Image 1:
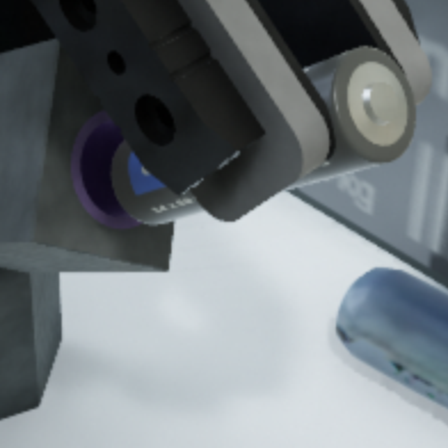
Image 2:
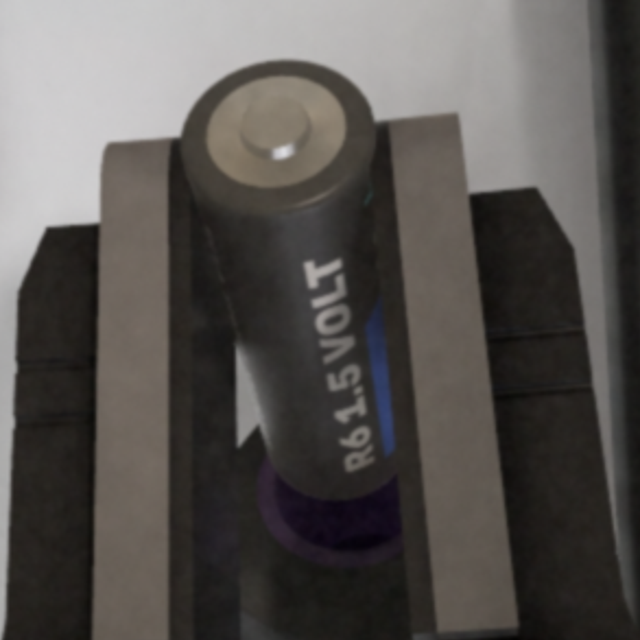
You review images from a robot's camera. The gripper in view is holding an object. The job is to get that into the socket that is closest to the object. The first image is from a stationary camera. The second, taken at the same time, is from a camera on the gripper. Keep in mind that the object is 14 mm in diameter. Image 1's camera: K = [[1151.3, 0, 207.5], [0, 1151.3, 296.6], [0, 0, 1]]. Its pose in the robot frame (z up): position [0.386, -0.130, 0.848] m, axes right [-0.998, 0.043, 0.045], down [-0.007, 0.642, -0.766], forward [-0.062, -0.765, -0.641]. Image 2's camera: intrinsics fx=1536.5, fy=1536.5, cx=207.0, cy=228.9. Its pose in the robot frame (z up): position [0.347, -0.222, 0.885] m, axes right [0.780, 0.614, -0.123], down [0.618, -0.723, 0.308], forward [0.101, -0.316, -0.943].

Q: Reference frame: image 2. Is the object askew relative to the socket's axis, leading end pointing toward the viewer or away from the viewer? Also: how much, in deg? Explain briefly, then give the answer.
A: Leading end at x=338, y=436
30 mm back along its center line: x=304, y=269
If it were straight, that would be at x=299, y=230
The difference has a component of 37.3 px toward the viewer
At about 9.1 px/mm, that's 37.3 / 9.1 = 4.1 mm
Its tail end leans asin(4.1 / 30) = 8° that way, so its leading end points away from the viewer
Answer: Away, 8 degrees

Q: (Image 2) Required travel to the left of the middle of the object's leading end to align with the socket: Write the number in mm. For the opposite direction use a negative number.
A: -0.2

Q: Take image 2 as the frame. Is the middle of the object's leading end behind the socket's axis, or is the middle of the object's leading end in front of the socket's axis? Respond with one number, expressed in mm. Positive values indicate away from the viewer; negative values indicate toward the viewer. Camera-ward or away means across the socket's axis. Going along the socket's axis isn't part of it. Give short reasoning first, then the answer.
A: Image 2: leading end at x=338, y=436, socket at x=349, y=483
Image 1: leading end at x=147, y=179, socket at x=120, y=168
Let g be the gap along the axis, d the offset away from image 2's camera, and s the offset to the right in image 2
s ≈ -0.2 mm
In image 2 it looks 4.6 mm out along the axis: 0.55 g + 0.84 d = 4.6
In image 1 it looks 2.1 mm across the axis (down is positive): 0.9 d + 0.43 s = 2.1
Solving: g = 4.7 mm, d = 2.4 mm
Answer: 2.4
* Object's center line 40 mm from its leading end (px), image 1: x=329, y=119
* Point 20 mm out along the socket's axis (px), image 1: x=207, y=158
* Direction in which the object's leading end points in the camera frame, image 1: [-0.60, 0.10, 0.79]
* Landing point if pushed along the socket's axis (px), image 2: x=343, y=463
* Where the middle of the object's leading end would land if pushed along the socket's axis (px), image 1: x=128, y=181
